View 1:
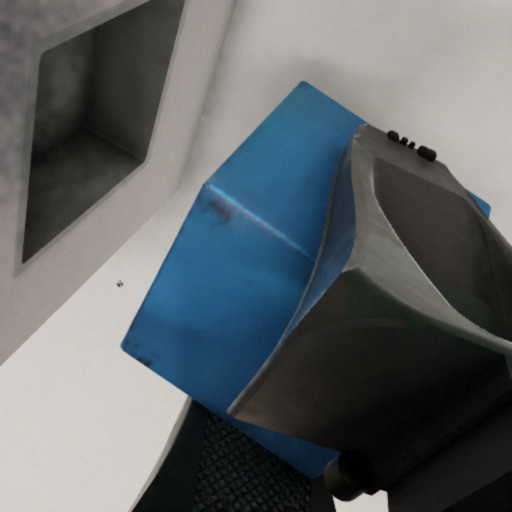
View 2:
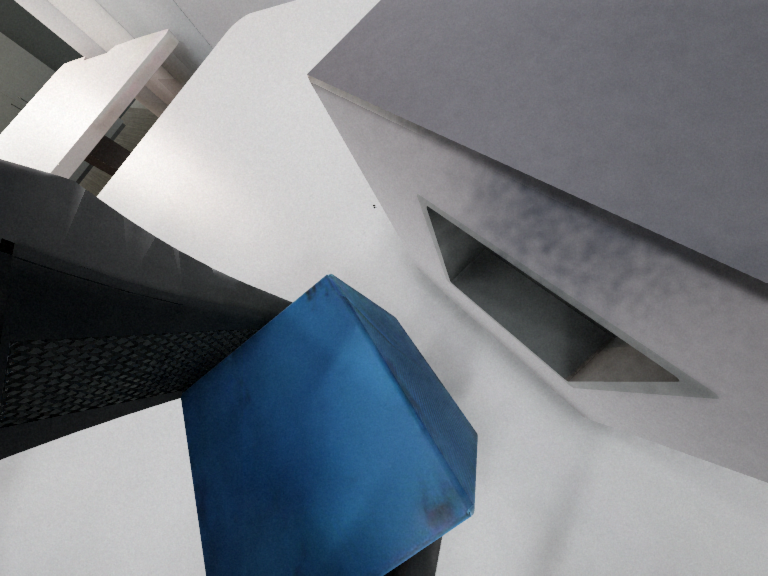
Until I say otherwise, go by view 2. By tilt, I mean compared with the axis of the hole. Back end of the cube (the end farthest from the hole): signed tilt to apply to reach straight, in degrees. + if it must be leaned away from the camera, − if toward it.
-2°
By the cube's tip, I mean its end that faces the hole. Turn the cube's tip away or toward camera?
away
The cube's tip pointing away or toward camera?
toward
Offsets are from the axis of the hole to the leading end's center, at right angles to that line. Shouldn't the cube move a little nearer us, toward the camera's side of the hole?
No
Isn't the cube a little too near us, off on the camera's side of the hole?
Yes
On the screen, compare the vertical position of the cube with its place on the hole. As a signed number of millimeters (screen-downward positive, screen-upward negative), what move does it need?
+5.1 mm
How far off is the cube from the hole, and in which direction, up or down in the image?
5.1 mm up
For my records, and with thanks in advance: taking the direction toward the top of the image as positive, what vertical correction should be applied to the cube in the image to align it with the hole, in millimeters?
-5.1 mm
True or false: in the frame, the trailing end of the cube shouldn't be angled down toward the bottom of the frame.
False
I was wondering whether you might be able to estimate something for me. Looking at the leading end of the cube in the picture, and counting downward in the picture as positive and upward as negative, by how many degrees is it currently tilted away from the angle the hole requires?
+6°
